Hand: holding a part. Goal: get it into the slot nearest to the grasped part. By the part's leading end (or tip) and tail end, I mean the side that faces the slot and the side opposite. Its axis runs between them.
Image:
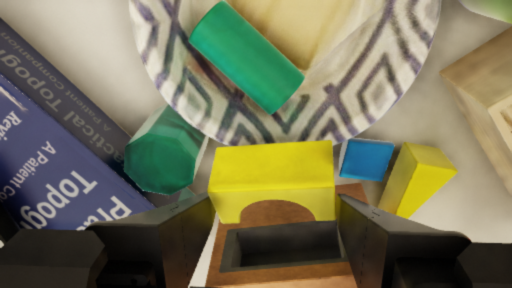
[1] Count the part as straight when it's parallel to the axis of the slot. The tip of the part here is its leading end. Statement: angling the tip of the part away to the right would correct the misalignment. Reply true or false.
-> false
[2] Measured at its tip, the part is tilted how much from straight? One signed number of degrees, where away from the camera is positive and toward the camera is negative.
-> +21°
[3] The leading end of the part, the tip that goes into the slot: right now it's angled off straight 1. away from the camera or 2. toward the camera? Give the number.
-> 1
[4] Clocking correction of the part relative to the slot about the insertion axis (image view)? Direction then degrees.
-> CCW 5 deg
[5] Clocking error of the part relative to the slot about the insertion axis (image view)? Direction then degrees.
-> CW 5 deg
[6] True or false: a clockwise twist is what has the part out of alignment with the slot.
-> True
